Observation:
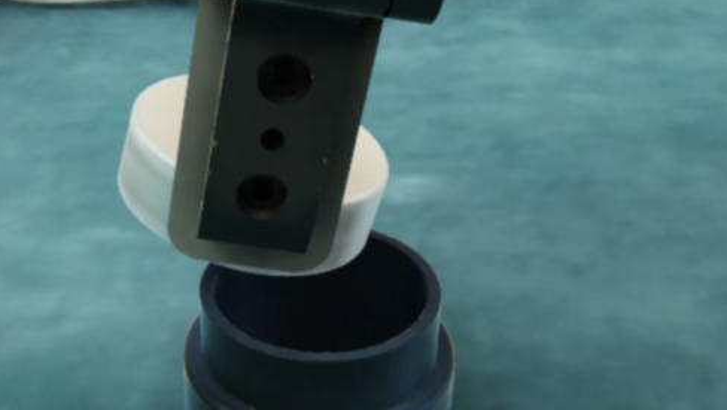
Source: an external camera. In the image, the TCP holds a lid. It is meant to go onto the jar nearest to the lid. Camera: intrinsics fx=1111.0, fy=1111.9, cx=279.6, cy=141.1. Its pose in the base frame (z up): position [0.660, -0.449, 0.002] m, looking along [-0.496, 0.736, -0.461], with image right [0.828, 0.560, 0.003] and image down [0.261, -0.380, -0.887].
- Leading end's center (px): [244, 199]

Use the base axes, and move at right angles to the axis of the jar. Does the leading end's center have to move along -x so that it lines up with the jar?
No
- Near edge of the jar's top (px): [323, 362]
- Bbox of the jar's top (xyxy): [199, 221, 440, 360]

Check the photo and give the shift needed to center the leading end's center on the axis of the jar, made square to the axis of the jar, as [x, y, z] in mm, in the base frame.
[16.8, -4.2, 0.0]

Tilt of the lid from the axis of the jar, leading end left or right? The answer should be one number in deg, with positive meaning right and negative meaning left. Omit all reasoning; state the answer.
-14

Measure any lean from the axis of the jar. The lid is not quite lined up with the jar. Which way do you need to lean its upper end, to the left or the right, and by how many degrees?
To the left, 14°
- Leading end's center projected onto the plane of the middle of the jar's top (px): [245, 238]

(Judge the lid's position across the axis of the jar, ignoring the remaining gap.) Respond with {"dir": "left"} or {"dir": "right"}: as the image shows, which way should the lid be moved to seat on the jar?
{"dir": "right"}

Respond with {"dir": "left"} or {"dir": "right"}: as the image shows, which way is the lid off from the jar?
{"dir": "left"}
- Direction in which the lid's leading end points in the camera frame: [-0.25, 0.86, 0.44]

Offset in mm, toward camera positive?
-12.8 mm

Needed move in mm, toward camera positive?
12.8 mm

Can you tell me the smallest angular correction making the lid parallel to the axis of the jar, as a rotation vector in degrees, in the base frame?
[8, -12, 0]
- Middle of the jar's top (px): [320, 284]
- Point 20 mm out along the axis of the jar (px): [322, 167]
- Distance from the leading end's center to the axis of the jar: 17.3 mm
